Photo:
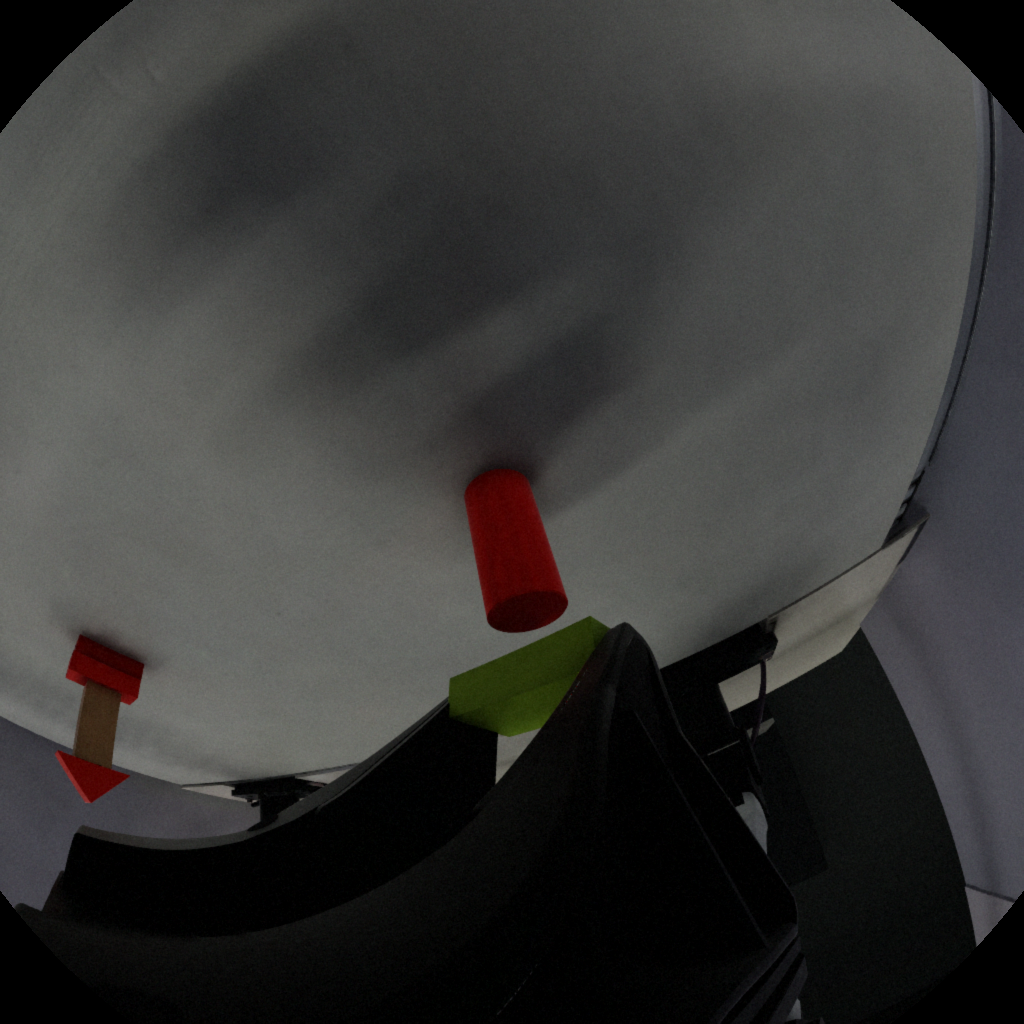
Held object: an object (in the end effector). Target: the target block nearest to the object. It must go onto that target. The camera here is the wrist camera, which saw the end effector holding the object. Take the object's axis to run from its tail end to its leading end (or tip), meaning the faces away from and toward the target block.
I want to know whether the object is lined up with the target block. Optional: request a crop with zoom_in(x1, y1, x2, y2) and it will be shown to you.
zoom_in(450, 520, 730, 800)
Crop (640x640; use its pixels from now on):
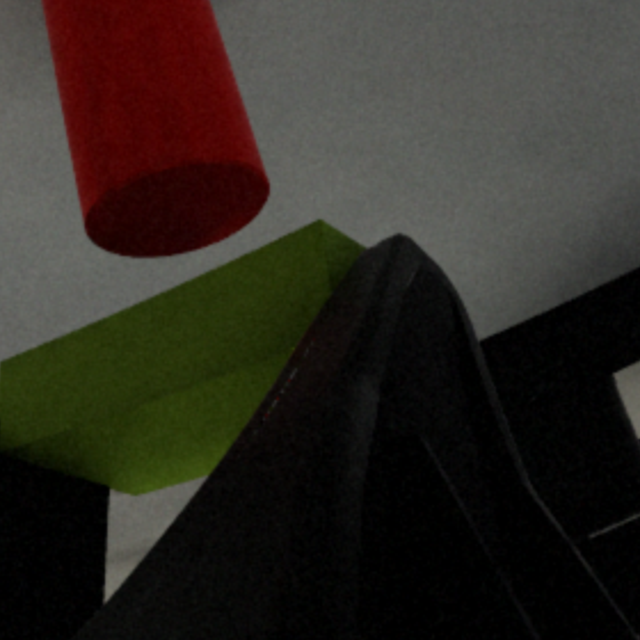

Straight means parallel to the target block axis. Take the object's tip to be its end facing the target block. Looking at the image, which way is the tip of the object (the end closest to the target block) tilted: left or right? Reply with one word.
right

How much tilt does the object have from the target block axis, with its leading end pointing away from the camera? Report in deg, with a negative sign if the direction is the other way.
5

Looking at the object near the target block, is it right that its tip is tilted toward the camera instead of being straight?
No

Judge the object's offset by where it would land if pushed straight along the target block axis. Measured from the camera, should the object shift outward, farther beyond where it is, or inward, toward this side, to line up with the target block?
Inward

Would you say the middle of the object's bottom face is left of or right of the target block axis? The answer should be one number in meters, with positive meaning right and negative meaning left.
0.0001
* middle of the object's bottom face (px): (211, 333)
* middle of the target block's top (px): (178, 213)
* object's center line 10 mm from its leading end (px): (215, 408)
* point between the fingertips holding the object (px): (164, 335)
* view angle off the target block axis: 62°
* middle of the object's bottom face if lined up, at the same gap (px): (208, 328)
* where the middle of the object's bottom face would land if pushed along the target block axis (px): (181, 220)
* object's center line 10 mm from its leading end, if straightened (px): (230, 408)
